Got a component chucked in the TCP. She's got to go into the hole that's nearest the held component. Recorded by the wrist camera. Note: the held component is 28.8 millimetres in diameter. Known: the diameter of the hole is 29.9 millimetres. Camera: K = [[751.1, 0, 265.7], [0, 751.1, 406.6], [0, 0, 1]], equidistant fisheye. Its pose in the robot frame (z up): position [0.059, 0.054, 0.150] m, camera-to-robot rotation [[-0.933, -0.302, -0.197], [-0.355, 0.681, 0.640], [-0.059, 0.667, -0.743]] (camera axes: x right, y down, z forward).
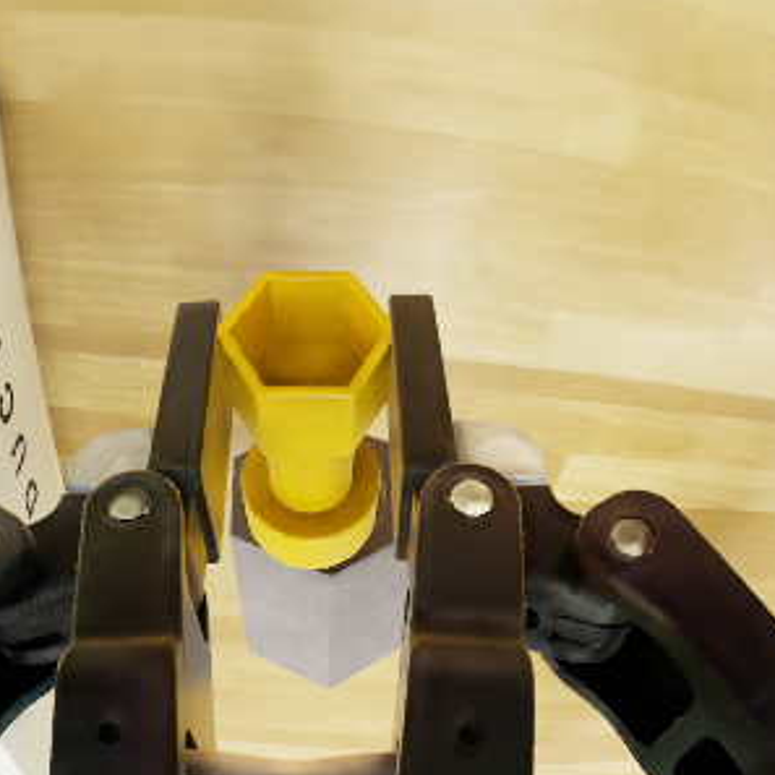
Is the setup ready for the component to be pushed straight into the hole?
Not yet. Tilt the component's back end 16° to the far side, pivoting on its leading end. Move the component 3.2 mm right and 12.5 mm to the far side. Then guide it straight in.
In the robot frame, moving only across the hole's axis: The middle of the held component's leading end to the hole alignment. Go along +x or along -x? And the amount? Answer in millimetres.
2.6 mm -x
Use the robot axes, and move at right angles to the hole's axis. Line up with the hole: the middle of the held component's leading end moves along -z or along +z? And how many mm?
12.6 mm -z
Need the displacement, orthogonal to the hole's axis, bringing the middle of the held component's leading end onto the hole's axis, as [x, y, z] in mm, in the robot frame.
[-2.6, -1.2, -12.6]
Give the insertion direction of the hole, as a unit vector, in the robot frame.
[-0.41, 0.91, 0.00]
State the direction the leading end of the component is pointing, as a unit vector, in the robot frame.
[-0.39, 0.88, -0.27]
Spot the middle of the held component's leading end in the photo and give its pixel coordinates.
(311,510)
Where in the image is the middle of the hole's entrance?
(324,490)
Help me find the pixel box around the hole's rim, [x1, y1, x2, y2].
[263, 447, 385, 538]
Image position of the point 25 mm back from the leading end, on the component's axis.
(310,457)
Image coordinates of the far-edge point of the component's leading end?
(310,454)
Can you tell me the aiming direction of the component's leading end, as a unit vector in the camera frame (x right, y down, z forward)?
[0.06, 0.54, 0.84]
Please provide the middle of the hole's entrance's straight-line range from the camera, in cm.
18.4 cm
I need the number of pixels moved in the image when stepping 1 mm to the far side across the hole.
3.0
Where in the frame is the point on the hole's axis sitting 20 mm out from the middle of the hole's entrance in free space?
(323,431)
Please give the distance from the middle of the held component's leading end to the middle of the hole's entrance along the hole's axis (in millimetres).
7.3
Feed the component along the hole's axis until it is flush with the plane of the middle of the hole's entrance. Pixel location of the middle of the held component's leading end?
(311,530)
